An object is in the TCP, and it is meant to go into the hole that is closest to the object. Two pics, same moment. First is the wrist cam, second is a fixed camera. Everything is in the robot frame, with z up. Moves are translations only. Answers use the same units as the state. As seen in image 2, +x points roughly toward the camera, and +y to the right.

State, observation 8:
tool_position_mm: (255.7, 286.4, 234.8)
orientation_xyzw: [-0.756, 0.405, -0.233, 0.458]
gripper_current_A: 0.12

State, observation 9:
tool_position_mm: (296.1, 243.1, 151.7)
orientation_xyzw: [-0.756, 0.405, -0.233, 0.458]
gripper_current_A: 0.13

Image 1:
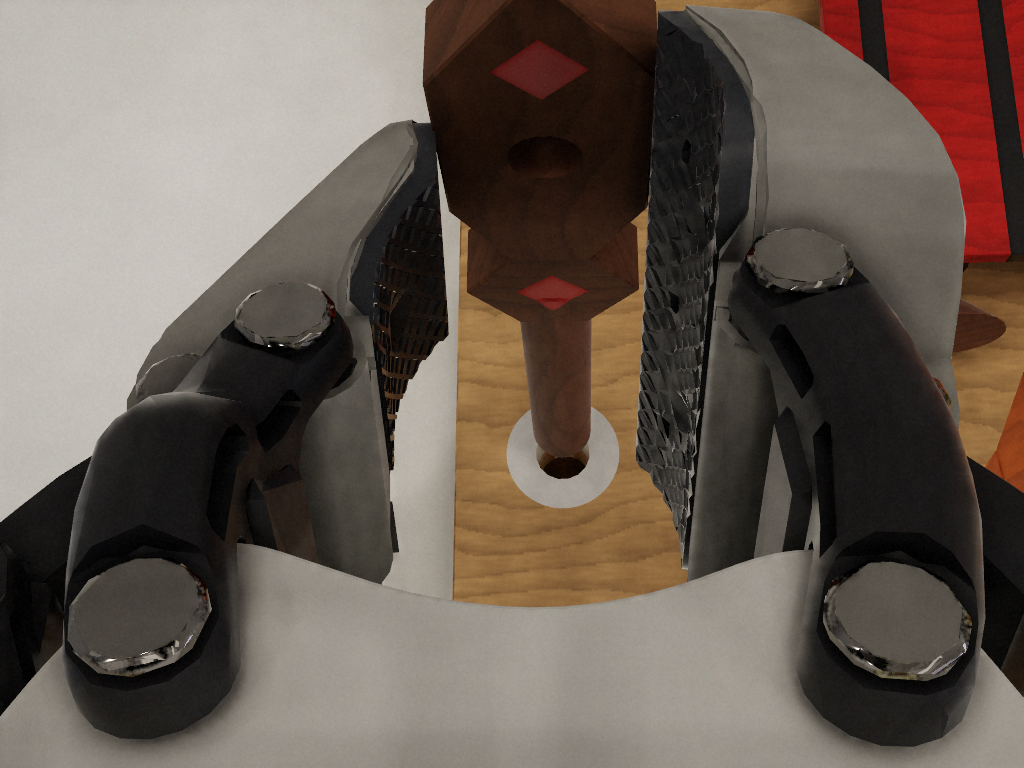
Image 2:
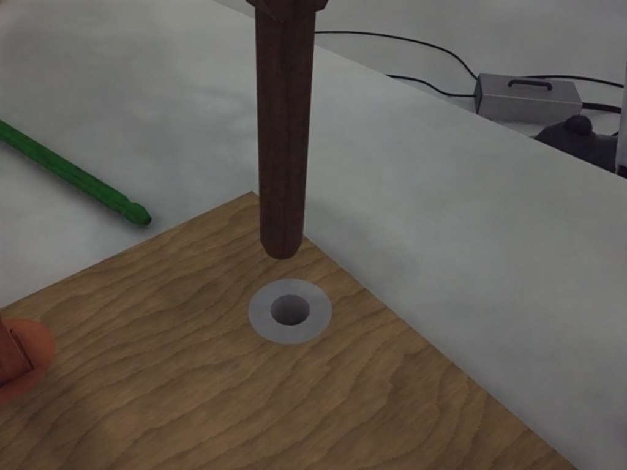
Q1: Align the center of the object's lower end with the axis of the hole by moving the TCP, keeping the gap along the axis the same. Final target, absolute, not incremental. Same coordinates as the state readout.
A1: (298.2, 245.1, 151.7)
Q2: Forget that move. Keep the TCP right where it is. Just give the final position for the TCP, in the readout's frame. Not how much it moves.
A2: (296.1, 243.1, 151.7)
